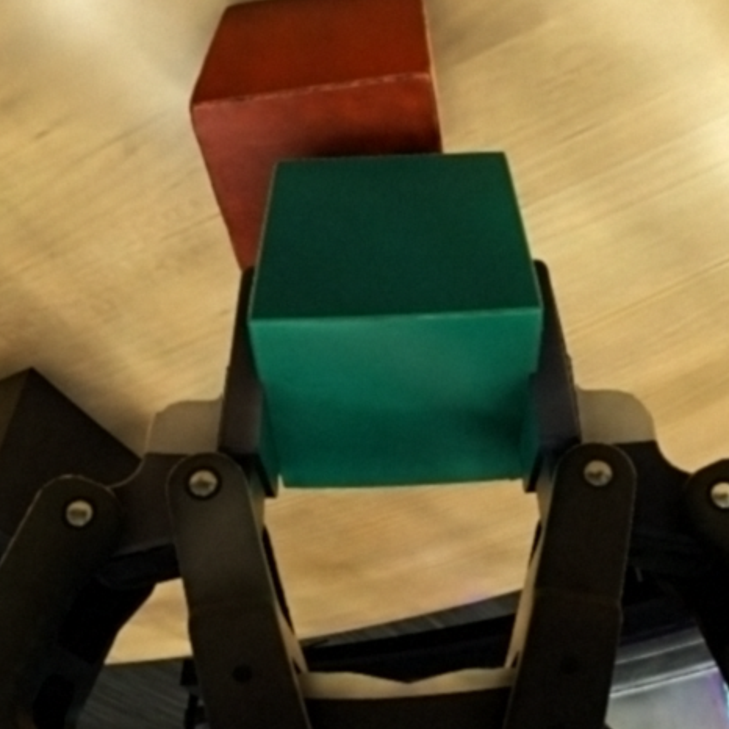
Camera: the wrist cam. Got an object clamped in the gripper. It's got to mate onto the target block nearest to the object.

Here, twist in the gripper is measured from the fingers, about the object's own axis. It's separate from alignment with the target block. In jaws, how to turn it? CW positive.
+2°
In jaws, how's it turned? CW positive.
-2°
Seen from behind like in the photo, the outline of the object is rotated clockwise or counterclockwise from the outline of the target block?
clockwise
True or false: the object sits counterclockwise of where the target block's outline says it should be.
False.
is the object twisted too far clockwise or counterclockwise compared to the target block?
clockwise
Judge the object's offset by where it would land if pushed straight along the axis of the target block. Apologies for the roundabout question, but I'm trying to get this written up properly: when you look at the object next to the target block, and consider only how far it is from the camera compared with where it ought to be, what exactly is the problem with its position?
It's too far from the camera
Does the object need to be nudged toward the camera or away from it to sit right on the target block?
Toward it
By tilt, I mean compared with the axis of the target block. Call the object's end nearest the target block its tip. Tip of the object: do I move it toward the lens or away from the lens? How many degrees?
Toward the lens, 2°
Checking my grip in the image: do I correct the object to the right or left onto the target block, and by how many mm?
Left, 14.3 mm
